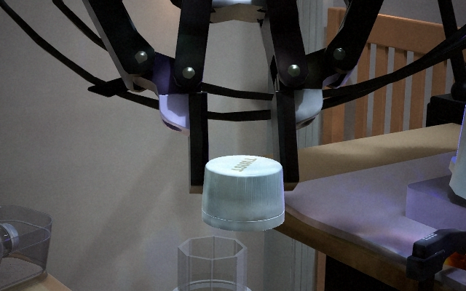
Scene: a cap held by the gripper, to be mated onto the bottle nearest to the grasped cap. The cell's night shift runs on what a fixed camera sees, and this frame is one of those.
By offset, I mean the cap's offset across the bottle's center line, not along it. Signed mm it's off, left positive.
-11.6 mm

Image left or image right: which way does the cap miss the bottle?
Image right

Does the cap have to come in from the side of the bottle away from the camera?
Yes

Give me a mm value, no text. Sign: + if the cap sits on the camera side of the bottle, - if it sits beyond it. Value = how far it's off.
-6.5

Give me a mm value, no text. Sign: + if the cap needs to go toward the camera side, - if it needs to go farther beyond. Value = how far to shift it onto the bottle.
6.5
